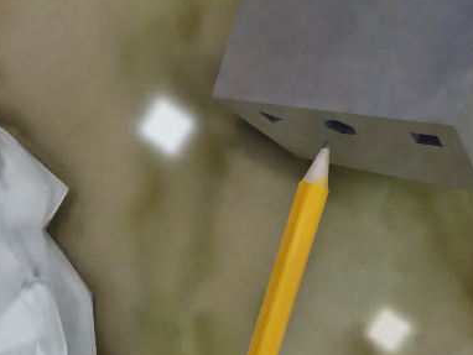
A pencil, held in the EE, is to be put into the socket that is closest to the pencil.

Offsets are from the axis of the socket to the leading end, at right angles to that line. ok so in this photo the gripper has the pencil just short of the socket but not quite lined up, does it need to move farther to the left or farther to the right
farther to the right
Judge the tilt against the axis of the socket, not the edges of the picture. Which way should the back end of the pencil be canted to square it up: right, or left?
It should be canted left.
